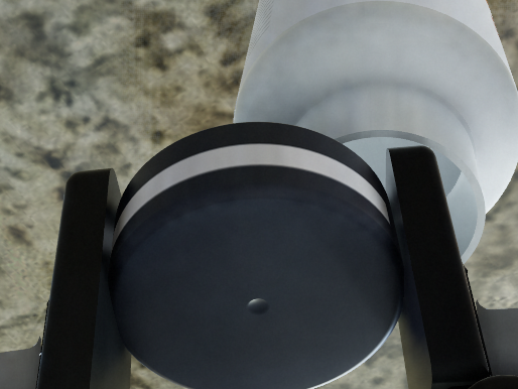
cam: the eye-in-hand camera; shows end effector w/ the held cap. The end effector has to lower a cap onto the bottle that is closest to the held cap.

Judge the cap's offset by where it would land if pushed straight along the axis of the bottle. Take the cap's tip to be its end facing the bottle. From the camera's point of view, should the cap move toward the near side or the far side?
Toward the far side.
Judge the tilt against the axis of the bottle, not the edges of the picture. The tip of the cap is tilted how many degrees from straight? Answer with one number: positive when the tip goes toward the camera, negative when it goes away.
+4°
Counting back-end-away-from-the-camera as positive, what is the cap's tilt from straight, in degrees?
4 degrees
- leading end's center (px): (254, 232)
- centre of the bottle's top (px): (380, 218)
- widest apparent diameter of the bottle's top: 208 px
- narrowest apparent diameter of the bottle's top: 166 px
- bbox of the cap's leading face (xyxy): [116, 119, 391, 326]
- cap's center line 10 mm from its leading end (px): (256, 282)
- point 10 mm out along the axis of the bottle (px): (382, 261)
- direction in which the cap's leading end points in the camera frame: [-0.06, -0.58, 0.82]
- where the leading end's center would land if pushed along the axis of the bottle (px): (259, 201)
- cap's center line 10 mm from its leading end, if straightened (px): (247, 278)
